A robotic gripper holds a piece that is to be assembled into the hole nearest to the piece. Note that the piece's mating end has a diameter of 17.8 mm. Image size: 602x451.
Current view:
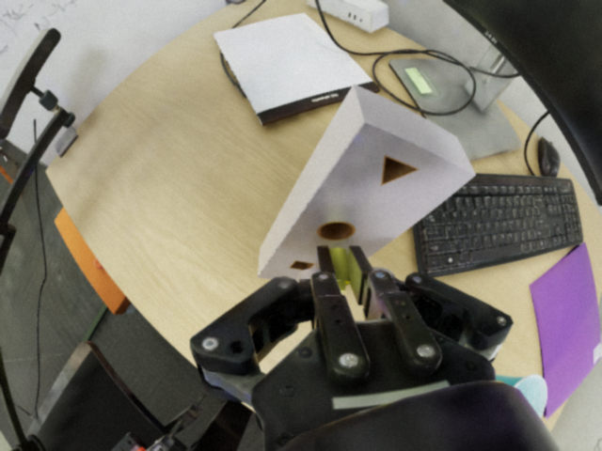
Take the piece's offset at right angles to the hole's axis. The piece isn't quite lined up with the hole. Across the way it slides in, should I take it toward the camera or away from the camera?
toward
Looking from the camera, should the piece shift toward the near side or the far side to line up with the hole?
Near side
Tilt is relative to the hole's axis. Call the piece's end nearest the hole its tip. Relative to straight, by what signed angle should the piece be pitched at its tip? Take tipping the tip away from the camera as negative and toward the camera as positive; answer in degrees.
-5°
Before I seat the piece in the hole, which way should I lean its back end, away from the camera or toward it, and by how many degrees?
Toward the camera, by 5 degrees.
